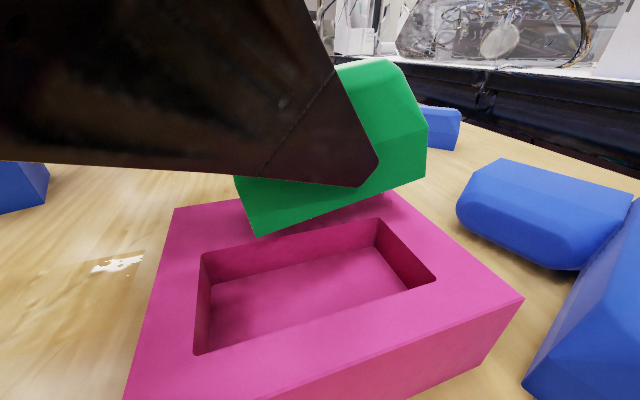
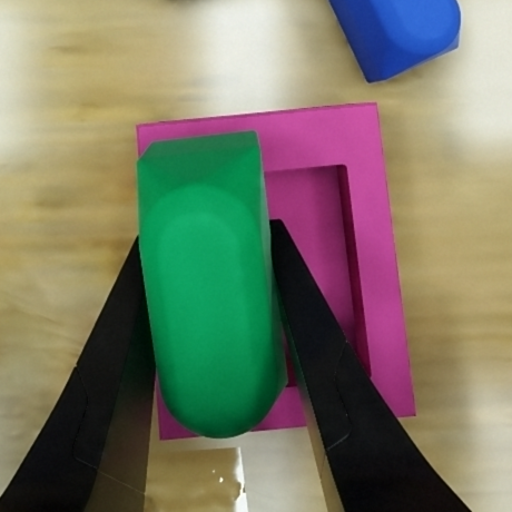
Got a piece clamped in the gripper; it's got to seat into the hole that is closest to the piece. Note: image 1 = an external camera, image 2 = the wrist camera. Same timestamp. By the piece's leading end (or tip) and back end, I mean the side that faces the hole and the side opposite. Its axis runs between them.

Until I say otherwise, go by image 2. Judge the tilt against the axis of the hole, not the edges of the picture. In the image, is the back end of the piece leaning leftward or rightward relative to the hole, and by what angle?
Leftward, 4°
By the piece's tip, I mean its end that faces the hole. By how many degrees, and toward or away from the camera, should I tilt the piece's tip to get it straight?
10 degrees, away from the camera.
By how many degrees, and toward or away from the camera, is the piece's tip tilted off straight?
10 degrees, toward the camera.
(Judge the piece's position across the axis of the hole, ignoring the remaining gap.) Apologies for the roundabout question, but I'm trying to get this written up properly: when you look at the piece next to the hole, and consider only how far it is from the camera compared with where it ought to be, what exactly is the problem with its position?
It's too close to the camera
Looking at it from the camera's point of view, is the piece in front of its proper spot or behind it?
front
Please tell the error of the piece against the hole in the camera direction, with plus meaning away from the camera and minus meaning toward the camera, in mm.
-20 mm
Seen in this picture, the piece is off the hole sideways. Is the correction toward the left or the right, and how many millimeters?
Toward the right, 24 mm
